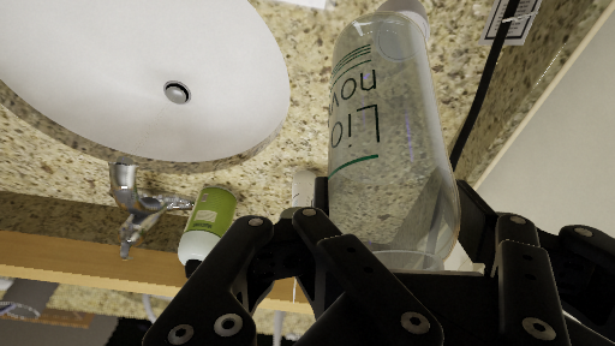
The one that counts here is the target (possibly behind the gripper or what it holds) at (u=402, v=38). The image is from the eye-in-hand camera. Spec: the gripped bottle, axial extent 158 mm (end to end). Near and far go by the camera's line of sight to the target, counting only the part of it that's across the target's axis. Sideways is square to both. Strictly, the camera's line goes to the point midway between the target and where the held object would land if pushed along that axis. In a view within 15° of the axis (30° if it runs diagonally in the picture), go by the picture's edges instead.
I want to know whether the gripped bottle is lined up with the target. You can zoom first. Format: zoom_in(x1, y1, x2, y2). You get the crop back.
zoom_in(210, 0, 520, 310)
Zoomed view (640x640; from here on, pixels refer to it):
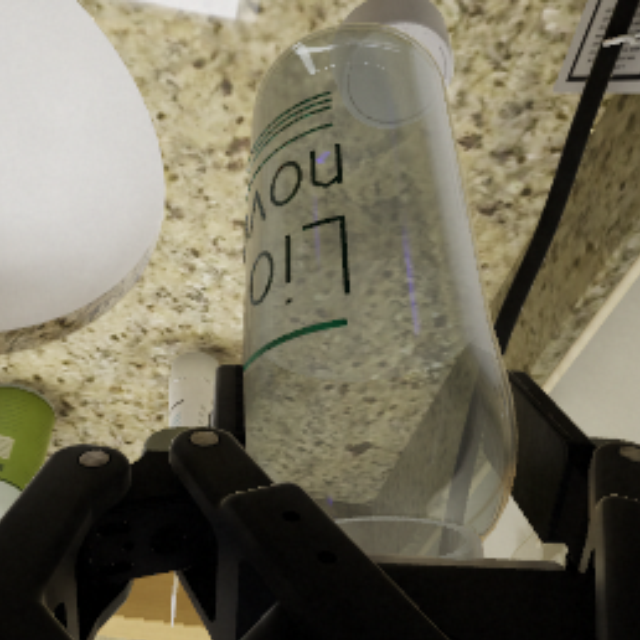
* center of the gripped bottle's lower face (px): [346, 101]
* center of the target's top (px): [396, 78]
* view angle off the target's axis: 25.6°
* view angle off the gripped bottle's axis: 41.2°
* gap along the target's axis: 7 mm
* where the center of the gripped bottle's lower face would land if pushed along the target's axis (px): [344, 90]
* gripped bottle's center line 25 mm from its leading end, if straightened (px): [353, 142]

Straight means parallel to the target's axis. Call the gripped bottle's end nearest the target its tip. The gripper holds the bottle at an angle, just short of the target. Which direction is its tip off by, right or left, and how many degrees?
Right, 5.3 degrees

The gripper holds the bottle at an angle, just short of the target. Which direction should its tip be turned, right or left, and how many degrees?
Left, 5.3 degrees

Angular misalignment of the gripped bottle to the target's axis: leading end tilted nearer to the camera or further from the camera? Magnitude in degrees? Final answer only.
14.7° nearer
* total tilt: 15.6°
